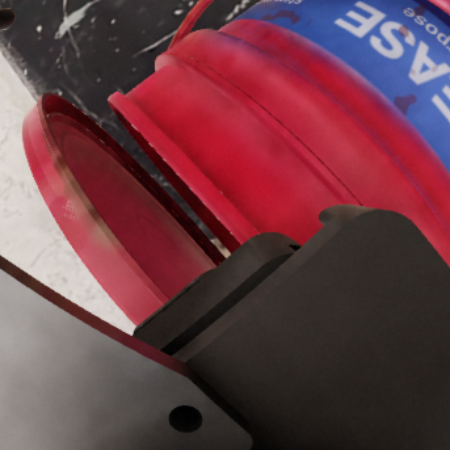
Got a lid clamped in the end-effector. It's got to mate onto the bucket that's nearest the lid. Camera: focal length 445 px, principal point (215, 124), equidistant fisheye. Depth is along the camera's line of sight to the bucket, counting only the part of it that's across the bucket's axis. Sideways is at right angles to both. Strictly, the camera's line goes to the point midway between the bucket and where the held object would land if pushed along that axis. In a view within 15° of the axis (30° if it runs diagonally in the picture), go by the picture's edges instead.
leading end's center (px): (189, 245)
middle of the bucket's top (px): (242, 260)
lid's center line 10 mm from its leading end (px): (174, 257)
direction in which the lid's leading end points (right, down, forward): [0.75, -0.66, 0.08]
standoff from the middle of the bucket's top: 15.2 mm
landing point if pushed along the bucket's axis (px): (211, 226)
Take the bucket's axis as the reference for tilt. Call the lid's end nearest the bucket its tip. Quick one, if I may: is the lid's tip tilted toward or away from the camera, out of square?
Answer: Toward
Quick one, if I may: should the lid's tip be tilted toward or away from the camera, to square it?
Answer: Away
